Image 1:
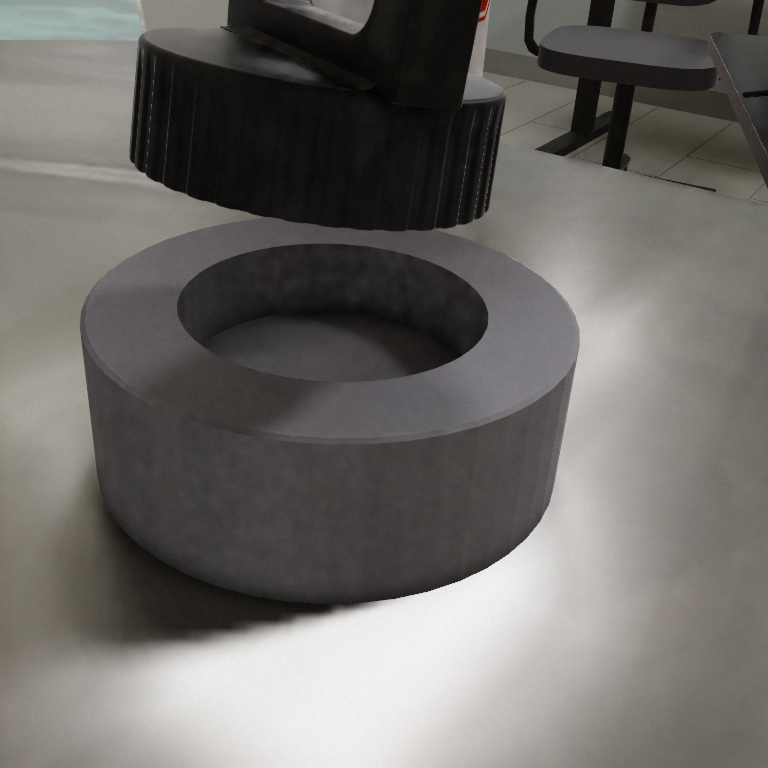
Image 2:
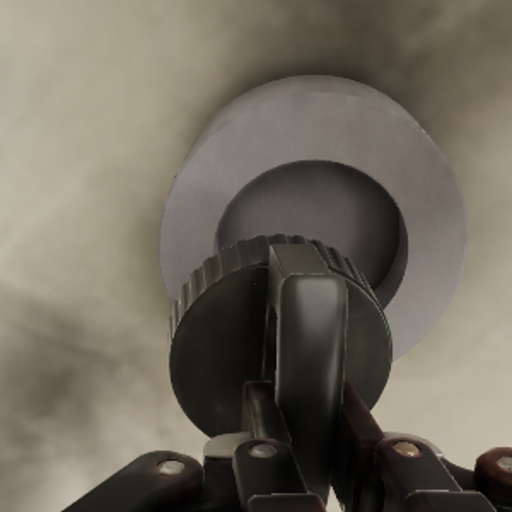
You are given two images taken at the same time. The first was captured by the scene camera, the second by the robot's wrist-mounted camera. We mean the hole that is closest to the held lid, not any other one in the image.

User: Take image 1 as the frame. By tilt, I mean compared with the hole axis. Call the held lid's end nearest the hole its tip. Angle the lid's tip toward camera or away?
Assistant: away
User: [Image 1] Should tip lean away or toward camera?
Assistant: away
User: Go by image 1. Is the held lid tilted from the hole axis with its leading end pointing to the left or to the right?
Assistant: left
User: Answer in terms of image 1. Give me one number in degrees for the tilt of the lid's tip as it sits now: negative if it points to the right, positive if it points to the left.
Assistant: +6°
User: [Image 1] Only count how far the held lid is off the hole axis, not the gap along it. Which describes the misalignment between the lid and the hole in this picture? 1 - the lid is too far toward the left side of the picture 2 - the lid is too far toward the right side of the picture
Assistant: 1
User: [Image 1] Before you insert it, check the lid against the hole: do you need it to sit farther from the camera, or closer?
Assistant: Farther
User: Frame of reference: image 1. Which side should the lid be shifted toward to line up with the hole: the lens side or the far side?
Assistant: the far side
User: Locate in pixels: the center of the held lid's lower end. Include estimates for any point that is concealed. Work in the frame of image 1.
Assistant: (312, 177)
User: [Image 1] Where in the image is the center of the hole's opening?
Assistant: (334, 303)
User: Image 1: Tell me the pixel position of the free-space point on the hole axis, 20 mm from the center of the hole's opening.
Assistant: (337, 221)
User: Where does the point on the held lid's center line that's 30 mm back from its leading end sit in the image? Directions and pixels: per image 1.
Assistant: (333, 15)
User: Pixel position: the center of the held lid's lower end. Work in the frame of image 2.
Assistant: (272, 335)
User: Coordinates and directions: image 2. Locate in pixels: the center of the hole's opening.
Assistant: (309, 259)
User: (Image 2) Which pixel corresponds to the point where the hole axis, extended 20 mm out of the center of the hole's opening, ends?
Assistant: (311, 281)
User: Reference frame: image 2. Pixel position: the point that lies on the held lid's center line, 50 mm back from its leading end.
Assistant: (296, 420)
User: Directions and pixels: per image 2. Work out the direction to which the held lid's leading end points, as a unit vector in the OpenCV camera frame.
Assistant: [-0.06, -0.51, 0.86]
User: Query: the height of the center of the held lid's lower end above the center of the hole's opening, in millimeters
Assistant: 35.3 mm
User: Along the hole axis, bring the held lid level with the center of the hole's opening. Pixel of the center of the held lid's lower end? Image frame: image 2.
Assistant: (273, 290)
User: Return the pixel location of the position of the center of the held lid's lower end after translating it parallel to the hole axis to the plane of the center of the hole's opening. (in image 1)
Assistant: (309, 338)
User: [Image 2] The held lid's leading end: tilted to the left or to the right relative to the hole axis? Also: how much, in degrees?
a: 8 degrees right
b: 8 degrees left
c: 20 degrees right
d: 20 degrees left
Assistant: b
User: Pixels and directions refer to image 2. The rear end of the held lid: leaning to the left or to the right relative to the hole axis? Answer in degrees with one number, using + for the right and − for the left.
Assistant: 8
